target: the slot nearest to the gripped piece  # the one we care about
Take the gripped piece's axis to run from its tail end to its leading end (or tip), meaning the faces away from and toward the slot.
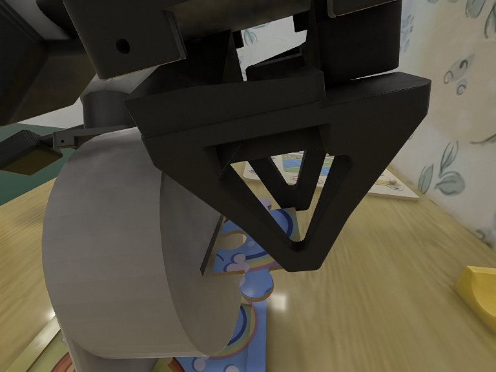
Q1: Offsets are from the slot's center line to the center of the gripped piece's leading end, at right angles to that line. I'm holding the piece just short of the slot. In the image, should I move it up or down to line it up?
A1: up
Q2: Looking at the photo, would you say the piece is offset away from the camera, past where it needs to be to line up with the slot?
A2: No
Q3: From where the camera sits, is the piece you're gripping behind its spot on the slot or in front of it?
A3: In front
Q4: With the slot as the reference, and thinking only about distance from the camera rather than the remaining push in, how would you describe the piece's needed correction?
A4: Further from the camera
